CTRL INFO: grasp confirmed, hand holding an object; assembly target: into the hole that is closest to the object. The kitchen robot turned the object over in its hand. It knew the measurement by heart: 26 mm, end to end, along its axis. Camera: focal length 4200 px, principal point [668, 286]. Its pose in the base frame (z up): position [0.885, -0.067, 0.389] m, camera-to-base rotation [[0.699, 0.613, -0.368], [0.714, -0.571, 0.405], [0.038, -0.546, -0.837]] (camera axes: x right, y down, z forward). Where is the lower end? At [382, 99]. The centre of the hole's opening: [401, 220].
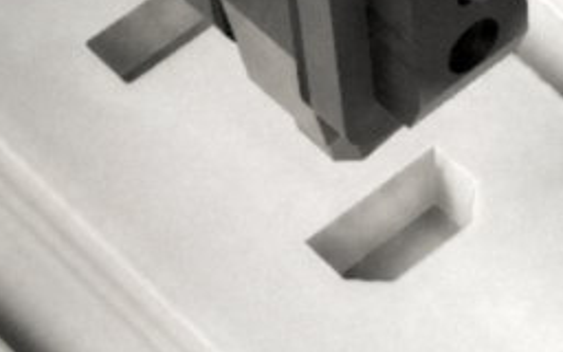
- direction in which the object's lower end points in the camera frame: [0.11, 0.49, 0.86]
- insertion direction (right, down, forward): [-0.04, 0.55, 0.84]
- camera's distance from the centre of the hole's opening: 45.2 cm
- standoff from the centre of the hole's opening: 0.023 m
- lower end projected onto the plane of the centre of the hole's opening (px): [386, 227]

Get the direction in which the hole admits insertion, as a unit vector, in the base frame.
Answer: [0.00, 0.00, -1.00]

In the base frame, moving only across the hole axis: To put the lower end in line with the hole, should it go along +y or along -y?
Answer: +y

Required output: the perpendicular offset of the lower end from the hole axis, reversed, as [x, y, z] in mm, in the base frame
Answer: [0.4, 1.8, 0.0]

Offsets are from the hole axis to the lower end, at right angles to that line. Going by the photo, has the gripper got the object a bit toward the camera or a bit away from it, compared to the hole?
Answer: A bit toward the camera, 1 mm.

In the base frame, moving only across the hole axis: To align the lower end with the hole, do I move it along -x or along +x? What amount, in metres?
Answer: 0.000 m

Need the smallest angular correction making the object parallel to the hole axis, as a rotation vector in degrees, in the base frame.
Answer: [-9, 4, 0]
